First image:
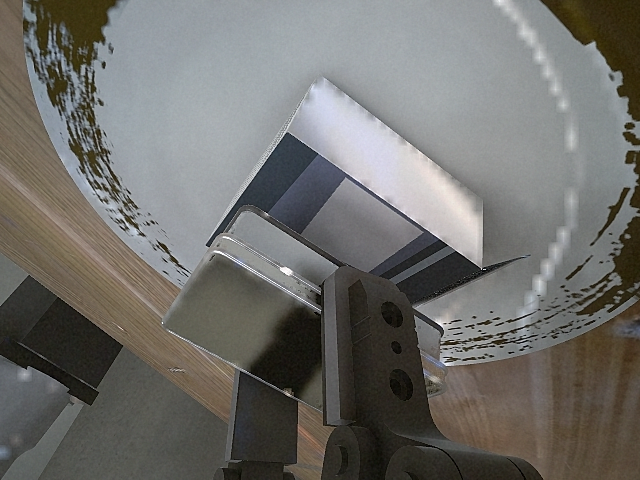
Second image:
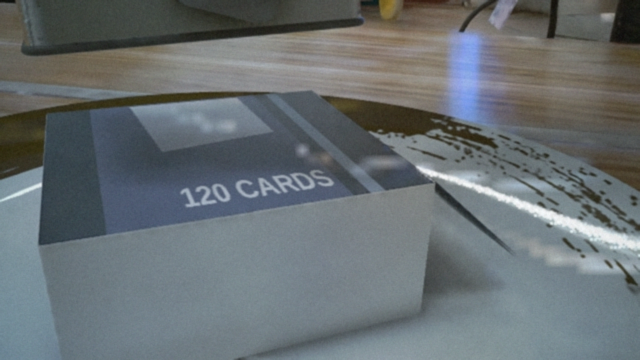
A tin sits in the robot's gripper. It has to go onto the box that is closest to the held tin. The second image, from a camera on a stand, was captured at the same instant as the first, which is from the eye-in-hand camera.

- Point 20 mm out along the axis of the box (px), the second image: x=215, y=65
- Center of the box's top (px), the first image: x=329, y=257
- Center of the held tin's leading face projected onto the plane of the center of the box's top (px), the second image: x=196, y=134
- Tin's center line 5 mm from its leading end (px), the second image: x=187, y=7
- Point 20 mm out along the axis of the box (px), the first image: x=315, y=299
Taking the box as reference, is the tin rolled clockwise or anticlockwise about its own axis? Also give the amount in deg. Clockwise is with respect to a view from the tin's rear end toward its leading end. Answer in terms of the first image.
2 deg anticlockwise
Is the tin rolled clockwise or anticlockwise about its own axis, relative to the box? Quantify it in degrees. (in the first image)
2 deg anticlockwise
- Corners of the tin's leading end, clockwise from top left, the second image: x=29, y=31, x=293, y=10, x=371, y=26, x=20, y=59
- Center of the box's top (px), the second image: x=219, y=142
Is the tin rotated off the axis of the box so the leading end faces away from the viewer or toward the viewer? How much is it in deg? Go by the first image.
5 deg away
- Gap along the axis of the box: 0.0275 m
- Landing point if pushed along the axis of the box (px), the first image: x=331, y=242
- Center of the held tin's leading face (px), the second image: x=190, y=28
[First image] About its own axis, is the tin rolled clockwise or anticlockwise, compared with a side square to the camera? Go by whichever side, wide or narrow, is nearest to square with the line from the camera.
Clockwise
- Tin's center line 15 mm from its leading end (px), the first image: x=298, y=342
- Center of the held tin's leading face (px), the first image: x=311, y=303
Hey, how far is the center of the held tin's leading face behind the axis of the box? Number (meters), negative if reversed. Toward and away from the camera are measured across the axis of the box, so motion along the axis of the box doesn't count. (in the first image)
-0.0089
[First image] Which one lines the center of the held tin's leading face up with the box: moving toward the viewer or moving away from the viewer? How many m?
0.0089 m away
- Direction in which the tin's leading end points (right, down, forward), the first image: [0.25, -0.68, 0.69]
